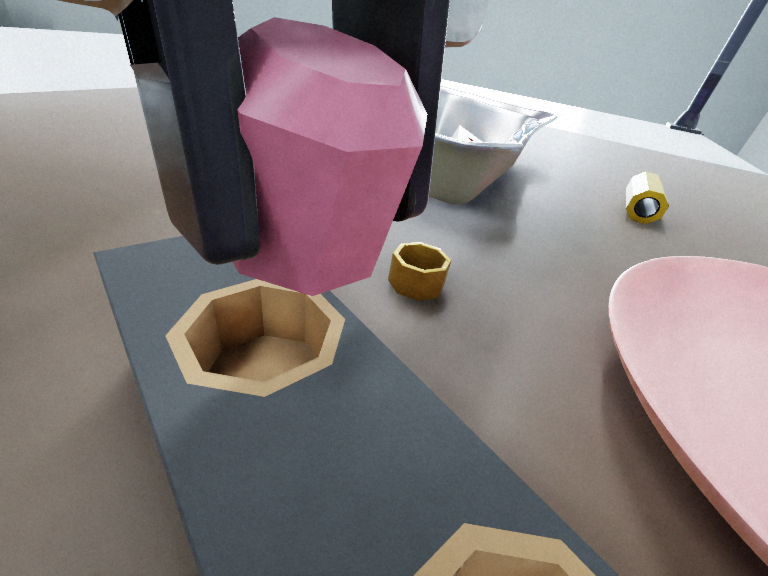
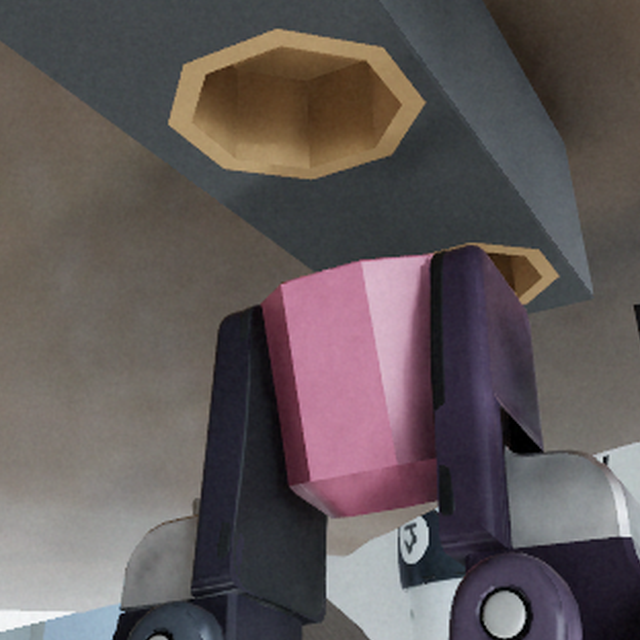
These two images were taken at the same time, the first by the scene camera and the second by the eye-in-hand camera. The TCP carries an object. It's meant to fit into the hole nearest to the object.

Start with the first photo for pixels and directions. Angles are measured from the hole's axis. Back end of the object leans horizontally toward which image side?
Right
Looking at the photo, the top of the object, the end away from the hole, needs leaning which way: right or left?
left
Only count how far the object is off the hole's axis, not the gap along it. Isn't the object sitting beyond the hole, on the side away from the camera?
No
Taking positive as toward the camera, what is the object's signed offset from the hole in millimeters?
+4.5 mm
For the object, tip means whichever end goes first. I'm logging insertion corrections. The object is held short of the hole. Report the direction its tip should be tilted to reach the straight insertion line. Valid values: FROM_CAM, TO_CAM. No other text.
TO_CAM
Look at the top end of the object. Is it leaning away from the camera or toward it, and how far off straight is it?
Toward the camera, 13 degrees
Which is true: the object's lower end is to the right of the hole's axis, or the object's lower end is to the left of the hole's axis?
Right
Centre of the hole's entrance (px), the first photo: [261, 326]
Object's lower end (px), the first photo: [302, 233]
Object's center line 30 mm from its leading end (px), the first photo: [334, 50]
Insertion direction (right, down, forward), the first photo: [-0.14, 0.80, 0.58]
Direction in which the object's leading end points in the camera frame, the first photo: [-0.29, 0.65, 0.70]
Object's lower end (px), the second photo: [365, 283]
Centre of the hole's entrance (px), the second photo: [296, 113]
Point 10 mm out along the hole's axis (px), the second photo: [297, 170]
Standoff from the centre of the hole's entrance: 26.5 mm
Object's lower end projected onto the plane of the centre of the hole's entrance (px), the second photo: [356, 126]
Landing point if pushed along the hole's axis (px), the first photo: [302, 337]
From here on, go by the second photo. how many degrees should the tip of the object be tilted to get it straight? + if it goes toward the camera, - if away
-13°
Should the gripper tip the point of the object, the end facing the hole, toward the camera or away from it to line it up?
Away from it
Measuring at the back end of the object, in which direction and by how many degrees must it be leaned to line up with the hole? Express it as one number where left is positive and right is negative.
+7°
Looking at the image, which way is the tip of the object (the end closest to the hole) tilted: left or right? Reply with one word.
left
